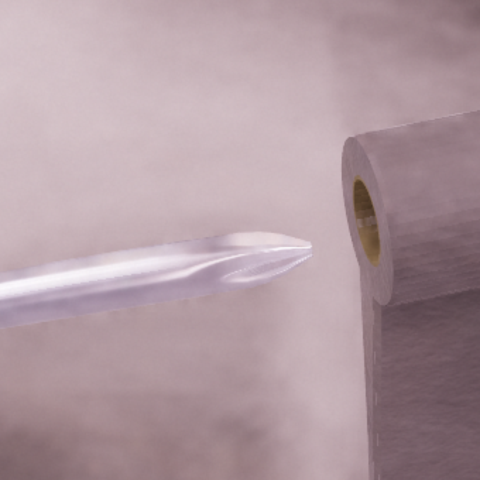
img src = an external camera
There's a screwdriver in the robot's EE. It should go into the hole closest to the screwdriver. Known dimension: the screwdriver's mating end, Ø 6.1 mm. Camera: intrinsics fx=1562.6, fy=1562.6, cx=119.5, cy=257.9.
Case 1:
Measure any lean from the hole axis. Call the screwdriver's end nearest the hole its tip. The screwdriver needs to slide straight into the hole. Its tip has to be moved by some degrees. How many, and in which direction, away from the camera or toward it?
13 degrees, away from the camera.

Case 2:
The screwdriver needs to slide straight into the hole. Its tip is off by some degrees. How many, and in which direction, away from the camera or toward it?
13 degrees, toward the camera.

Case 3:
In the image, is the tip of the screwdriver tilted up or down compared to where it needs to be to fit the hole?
down

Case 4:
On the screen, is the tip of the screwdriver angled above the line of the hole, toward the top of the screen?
No

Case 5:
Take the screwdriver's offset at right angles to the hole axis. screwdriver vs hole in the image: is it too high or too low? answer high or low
low

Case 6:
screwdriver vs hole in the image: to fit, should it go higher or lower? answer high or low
high
